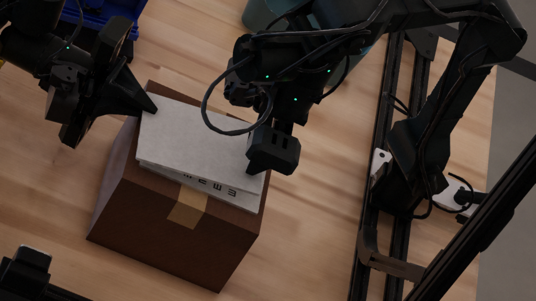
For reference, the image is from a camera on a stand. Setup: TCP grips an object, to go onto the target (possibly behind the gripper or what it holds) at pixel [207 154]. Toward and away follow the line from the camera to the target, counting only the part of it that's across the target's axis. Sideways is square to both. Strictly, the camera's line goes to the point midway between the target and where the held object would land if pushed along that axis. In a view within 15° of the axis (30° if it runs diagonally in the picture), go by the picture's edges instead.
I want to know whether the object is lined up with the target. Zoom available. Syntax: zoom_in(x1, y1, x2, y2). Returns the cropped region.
zoom_in(20, 11, 310, 301)
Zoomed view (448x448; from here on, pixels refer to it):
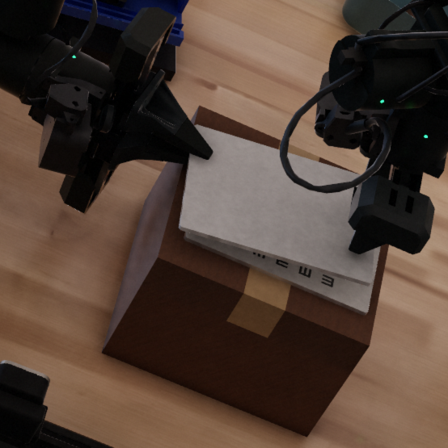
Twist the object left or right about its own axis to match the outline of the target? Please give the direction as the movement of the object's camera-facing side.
left
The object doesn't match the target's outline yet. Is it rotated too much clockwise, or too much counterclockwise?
It's rotated too much counterclockwise.
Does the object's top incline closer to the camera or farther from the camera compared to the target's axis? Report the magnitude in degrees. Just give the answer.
farther, 2°
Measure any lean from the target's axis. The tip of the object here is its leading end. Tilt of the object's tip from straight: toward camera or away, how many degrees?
Toward, 2°
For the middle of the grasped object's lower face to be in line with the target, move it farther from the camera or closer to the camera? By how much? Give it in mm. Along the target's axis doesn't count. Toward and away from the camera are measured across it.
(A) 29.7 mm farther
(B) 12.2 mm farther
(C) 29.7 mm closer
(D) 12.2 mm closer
B
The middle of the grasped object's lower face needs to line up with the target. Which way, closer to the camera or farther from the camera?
farther
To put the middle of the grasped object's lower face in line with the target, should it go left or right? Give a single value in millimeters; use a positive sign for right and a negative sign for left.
12.6
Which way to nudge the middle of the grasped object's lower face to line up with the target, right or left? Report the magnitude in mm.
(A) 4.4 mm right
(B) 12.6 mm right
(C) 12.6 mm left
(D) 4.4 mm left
B
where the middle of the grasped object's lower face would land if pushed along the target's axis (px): x=270, y=222
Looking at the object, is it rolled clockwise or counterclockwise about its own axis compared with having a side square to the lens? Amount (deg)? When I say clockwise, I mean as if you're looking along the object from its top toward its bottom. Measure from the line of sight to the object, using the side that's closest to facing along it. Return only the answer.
counterclockwise, 12°
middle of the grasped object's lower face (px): x=280, y=206
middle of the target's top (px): x=289, y=221
